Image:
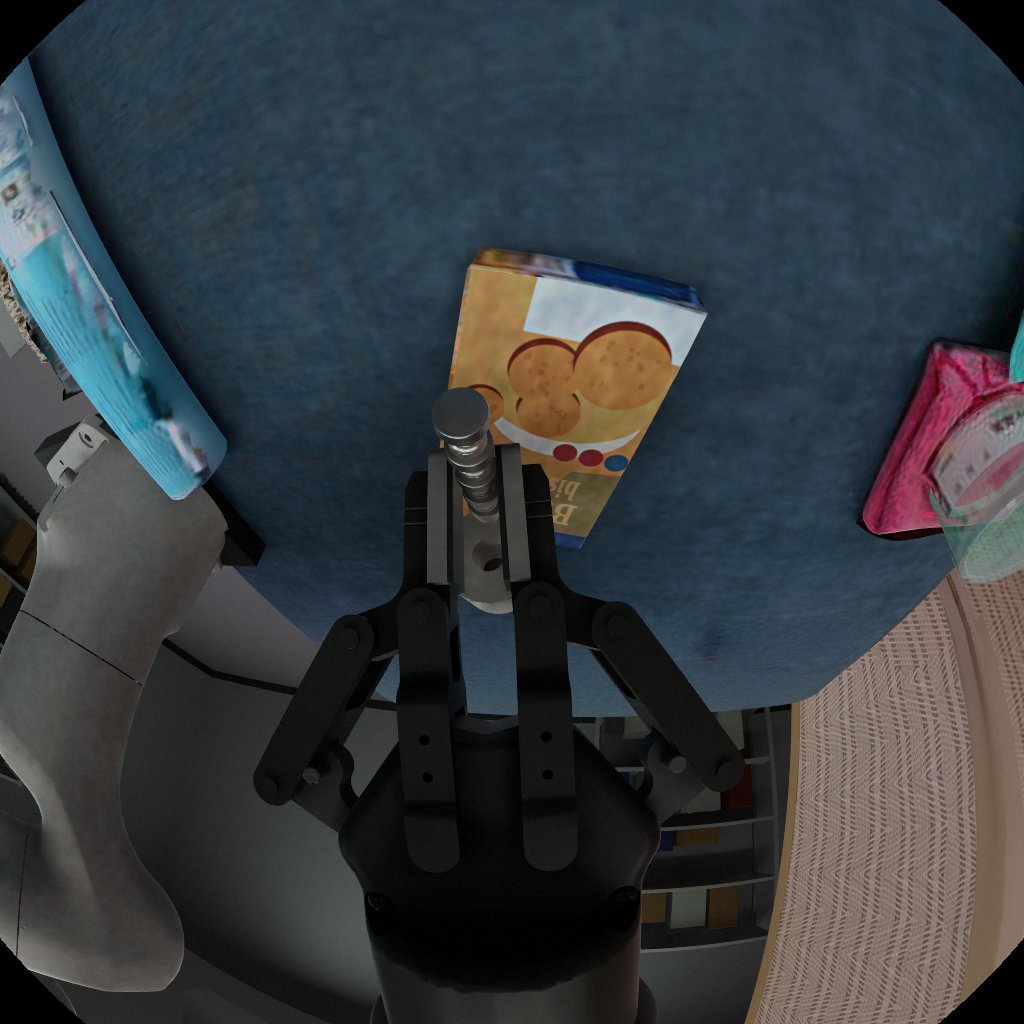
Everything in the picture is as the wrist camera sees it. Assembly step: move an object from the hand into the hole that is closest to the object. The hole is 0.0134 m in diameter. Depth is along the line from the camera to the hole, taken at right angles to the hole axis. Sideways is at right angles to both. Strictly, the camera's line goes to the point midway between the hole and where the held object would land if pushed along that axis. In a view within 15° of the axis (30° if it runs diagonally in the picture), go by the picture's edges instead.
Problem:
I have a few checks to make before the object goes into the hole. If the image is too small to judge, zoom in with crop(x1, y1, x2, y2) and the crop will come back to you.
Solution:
crop(440, 450, 590, 600)
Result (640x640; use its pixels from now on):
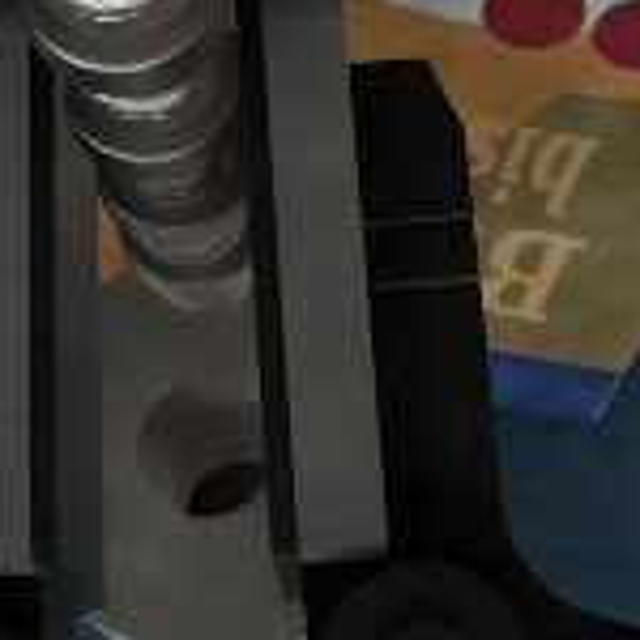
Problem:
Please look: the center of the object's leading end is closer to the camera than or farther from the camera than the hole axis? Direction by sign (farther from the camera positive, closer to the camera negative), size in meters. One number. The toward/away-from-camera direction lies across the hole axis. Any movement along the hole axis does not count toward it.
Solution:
+0.0091
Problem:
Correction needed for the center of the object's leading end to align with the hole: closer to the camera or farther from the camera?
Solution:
Closer
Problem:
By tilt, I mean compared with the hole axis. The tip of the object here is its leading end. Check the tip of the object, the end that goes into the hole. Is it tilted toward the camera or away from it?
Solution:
Away from it
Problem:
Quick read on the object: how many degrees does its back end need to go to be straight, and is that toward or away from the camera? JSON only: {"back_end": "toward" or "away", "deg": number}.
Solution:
{"back_end": "away", "deg": 4}
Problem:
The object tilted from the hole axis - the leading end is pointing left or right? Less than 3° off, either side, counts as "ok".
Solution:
ok
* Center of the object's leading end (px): [206, 267]
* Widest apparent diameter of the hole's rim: 140 px
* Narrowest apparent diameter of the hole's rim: 135 px
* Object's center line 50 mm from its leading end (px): [148, 66]
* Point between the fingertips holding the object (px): [161, 133]
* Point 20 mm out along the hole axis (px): [178, 399]
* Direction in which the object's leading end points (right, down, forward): [0.02, 0.25, 0.97]
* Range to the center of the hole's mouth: 18.8 cm
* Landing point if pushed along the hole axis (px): [232, 336]
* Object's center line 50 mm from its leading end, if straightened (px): [115, 28]
